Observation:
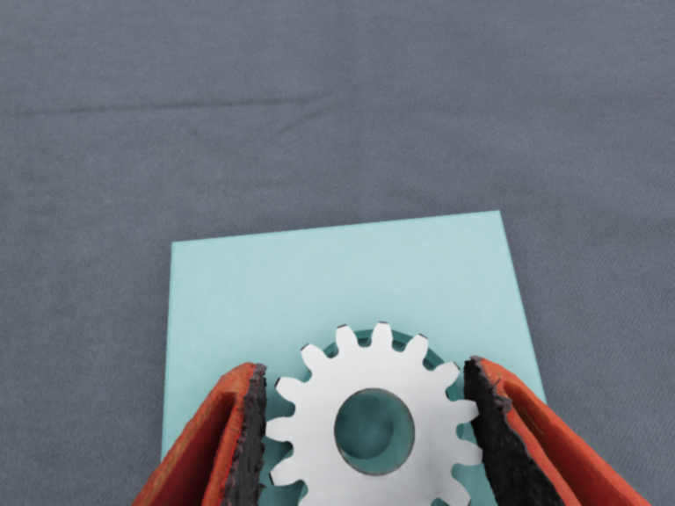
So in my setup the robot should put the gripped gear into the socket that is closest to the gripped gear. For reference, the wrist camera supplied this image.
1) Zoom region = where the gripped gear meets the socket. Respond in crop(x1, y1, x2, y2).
crop(220, 166, 560, 506)
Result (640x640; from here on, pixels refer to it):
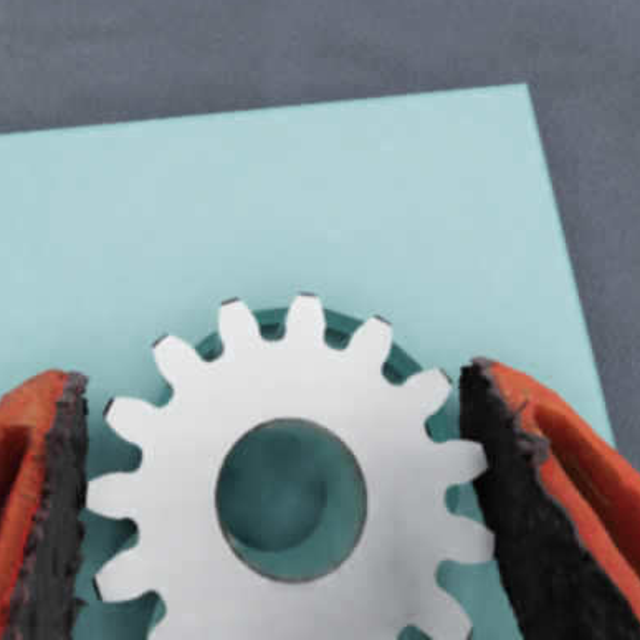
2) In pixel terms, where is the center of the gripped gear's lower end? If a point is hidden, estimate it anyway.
[270, 489]
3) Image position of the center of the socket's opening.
[300, 461]
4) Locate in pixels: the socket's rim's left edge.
[145, 461]
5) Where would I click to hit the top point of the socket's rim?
[295, 304]
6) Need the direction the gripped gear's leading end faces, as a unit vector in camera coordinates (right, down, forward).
[-0.03, 0.35, 0.94]
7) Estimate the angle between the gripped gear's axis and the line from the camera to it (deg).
5°
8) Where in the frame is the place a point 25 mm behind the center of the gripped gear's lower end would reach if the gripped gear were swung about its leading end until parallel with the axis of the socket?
[274, 501]
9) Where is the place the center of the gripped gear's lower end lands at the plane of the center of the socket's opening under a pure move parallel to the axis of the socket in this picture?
[269, 487]
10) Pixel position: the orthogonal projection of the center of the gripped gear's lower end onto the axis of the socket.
[302, 461]
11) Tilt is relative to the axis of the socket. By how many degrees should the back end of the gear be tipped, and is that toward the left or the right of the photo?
4°, toward the left.
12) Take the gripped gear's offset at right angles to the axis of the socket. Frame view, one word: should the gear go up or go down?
up
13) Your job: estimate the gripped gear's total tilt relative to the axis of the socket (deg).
4°
